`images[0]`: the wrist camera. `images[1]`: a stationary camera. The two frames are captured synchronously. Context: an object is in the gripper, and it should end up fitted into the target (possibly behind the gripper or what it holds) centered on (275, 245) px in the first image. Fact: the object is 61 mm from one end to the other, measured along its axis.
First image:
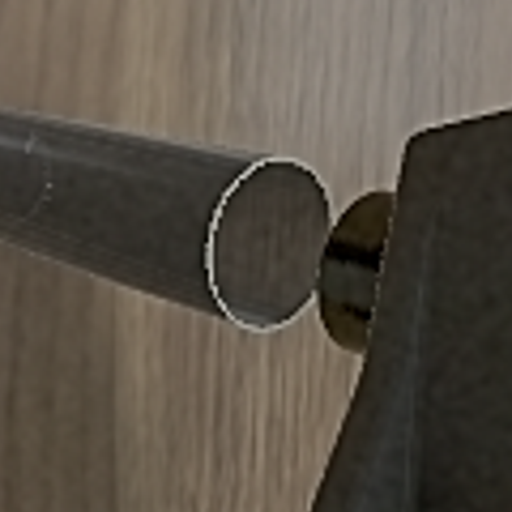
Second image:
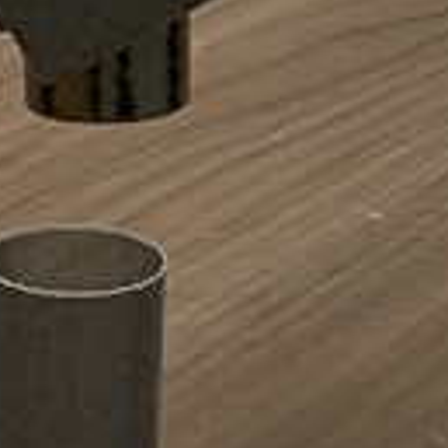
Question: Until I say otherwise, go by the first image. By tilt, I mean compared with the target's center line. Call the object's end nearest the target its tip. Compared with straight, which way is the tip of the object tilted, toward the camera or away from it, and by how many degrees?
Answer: Toward the camera, 3°
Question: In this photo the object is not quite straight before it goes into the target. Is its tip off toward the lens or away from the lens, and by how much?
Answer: Toward the lens, 3°
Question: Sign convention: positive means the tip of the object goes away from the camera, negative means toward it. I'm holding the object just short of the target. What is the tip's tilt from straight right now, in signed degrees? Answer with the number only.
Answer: -3
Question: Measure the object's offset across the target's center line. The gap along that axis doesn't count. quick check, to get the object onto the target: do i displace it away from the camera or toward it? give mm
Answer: away from the camera, 4 mm
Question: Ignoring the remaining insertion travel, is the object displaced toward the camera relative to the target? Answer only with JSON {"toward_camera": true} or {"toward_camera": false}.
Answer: {"toward_camera": true}
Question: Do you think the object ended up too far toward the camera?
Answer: Yes
